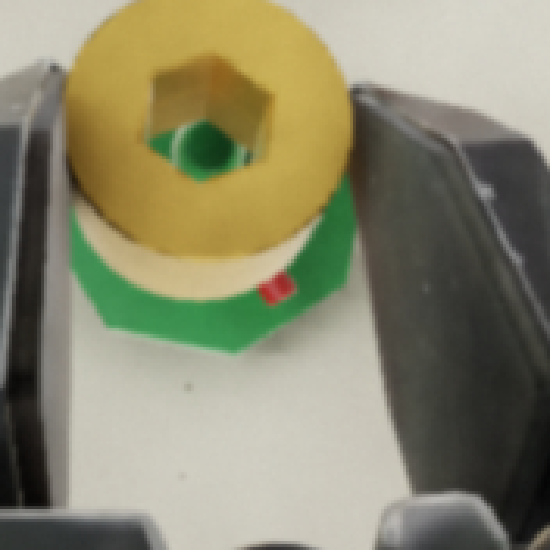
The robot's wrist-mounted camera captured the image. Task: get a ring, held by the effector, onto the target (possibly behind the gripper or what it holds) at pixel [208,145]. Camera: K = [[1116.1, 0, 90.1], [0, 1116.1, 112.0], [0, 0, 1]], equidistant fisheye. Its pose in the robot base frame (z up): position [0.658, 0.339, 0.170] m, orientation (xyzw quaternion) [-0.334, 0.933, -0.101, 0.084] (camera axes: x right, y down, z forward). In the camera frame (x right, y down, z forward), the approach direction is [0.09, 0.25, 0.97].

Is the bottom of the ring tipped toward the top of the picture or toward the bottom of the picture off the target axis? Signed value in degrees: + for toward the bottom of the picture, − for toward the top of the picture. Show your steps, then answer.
Bottom at (196, 175)
10 mm back along its center line: (202, 142)
If it were straight, that would be at (197, 155)
The difference has a component of 12.6 px toward the top of the picture
At about 10.5 px/mm, that's 12.6 / 10.5 = 1.2 mm
Its top leans asin(1.2 / 10) = 7° that way, so its bottom points toward the bottom of the picture
So: 7
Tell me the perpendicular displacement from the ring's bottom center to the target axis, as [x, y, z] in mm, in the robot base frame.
[3.3, -6.5, 0.0]
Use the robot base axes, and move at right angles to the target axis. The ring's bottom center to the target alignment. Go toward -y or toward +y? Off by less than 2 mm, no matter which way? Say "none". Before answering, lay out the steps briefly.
Move to the right ≈ 1.6 mm, along [-0.77, -0.64, 0.00]
Move toward the bottom of the picture ≈ -7.1 mm, along [-0.64, 0.77, 0.00]
y: 1.6 × -0.64 + -7.1 × 0.77 = -6.5 mm
So: -y
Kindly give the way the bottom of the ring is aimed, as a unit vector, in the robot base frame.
[-0.04, 0.13, -0.99]
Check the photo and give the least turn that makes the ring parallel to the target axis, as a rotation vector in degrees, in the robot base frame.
[-7, -2, 0]
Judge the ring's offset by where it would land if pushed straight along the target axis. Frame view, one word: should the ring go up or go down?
up
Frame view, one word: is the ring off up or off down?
down
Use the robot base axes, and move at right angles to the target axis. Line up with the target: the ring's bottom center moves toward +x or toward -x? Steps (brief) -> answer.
Move to the right ≈ 1.6 mm, along [-0.77, -0.64, 0.00]
Move toward the bottom of the picture ≈ -7.1 mm, along [-0.64, 0.77, 0.00]
x: 1.6 × -0.77 + -7.1 × -0.64 = 3.3 mm
So: +x
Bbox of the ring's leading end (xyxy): [69, 58, 323, 300]
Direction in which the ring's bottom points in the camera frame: [0.03, 0.36, 0.93]
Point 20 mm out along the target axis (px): (211, 103)
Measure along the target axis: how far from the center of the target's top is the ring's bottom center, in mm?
Can't tell exactly from nearly end-on: about 10 to 25 mm. A side view would settle it.
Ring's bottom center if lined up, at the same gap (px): (211, 107)
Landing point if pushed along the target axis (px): (196, 205)
